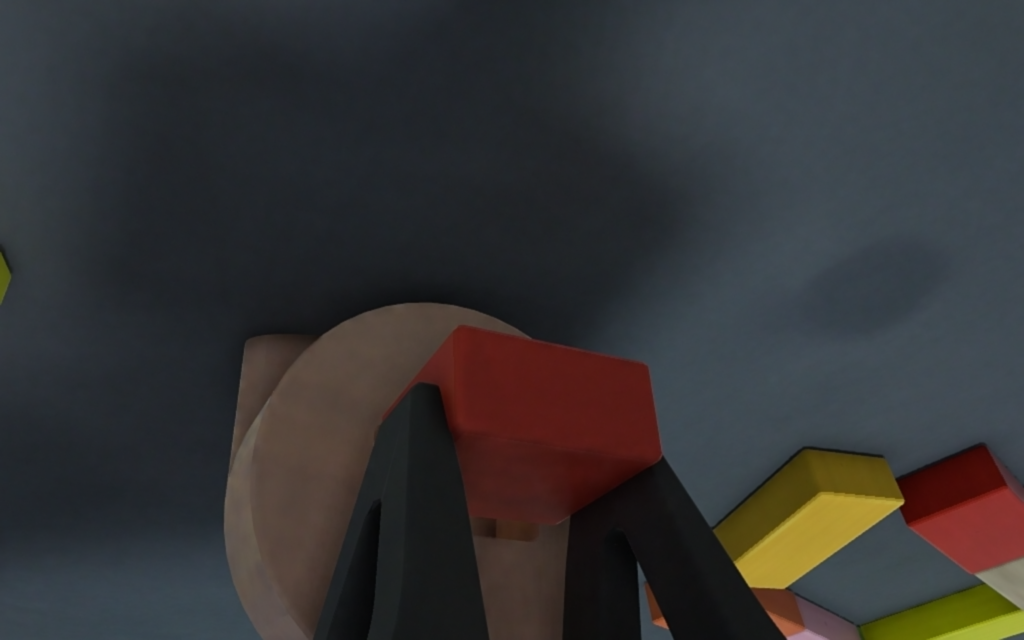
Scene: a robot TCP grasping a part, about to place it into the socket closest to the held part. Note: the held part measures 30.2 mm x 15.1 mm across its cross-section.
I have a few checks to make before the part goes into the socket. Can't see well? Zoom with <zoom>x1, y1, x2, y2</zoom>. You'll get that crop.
<zoom>80, 160, 560, 640</zoom>
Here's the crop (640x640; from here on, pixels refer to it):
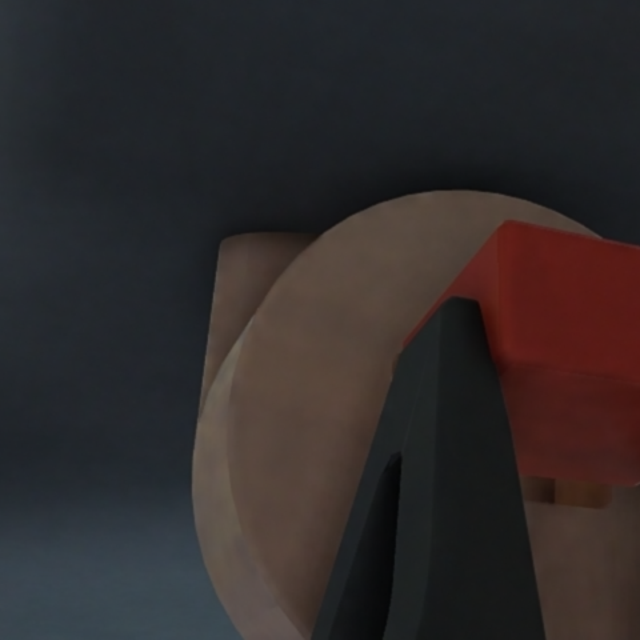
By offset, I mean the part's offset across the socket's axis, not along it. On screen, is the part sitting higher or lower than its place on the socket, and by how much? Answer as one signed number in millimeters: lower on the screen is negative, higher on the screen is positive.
-3 mm
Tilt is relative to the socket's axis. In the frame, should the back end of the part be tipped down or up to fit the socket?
down
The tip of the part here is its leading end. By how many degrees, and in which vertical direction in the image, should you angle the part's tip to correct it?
5° up
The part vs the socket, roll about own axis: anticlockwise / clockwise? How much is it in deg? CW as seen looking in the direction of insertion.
anticlockwise, 1°
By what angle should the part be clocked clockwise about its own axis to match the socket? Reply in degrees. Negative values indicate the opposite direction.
1
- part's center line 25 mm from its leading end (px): (620, 329)
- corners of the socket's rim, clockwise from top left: (393, 350), (610, 387), (612, 510), (382, 483)
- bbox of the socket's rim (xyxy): [382, 350, 612, 510]
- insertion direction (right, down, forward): [-0.45, 0.41, 0.79]
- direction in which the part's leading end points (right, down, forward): [-0.45, 0.49, 0.75]
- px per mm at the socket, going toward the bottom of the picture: 7.3
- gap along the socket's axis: 18 mm
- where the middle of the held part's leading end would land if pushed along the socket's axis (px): (464, 452)
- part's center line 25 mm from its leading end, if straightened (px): (622, 350)
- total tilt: 5°
